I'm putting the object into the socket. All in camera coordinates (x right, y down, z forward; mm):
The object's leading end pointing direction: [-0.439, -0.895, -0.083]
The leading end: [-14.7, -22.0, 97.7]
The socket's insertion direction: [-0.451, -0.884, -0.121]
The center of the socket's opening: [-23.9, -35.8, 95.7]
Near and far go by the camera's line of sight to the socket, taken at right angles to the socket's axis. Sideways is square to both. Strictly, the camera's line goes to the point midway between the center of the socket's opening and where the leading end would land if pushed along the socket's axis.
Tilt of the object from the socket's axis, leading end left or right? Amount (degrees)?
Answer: right, 1°
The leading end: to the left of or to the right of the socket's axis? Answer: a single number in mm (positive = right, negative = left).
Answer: +2.0
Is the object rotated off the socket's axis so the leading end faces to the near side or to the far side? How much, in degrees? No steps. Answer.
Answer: far side, 2°
